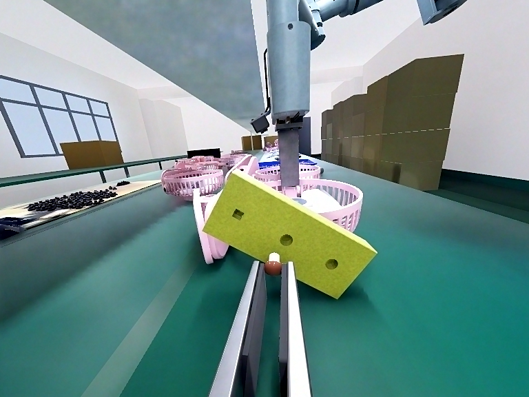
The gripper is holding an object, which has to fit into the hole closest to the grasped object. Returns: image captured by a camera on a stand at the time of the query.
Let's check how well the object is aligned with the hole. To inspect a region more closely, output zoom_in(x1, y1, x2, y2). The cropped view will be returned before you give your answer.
zoom_in(230, 180, 330, 280)
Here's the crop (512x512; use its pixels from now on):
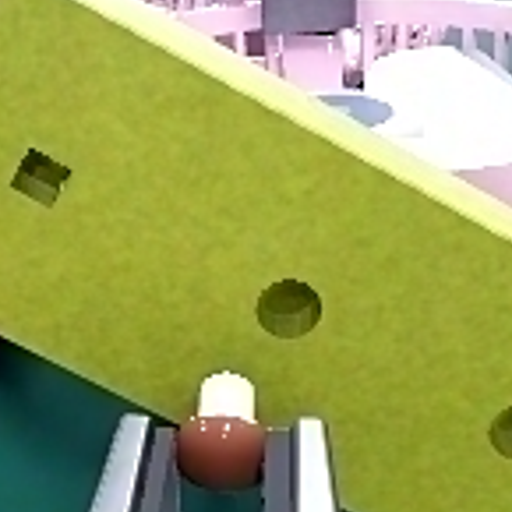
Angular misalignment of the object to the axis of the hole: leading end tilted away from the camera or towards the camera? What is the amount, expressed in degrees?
Towards, 13 degrees
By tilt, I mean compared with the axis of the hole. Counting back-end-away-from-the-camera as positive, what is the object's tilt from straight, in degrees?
13 degrees
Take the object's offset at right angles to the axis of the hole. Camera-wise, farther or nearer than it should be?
Nearer
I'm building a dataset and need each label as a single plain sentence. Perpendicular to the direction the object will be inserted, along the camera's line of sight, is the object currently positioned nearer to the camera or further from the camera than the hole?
It is positioned nearer to the camera.
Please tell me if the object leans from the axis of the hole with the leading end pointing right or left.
Right
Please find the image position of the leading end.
(227, 392)
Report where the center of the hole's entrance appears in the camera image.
(288, 309)
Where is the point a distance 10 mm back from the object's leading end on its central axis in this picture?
(223, 457)
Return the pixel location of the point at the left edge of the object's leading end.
(201, 392)
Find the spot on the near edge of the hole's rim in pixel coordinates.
(286, 279)
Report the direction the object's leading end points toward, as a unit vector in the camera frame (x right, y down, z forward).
[0.10, -0.50, 0.86]
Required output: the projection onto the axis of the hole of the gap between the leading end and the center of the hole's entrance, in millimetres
24 mm
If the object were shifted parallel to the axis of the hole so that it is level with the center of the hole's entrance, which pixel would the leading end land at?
(224, 302)
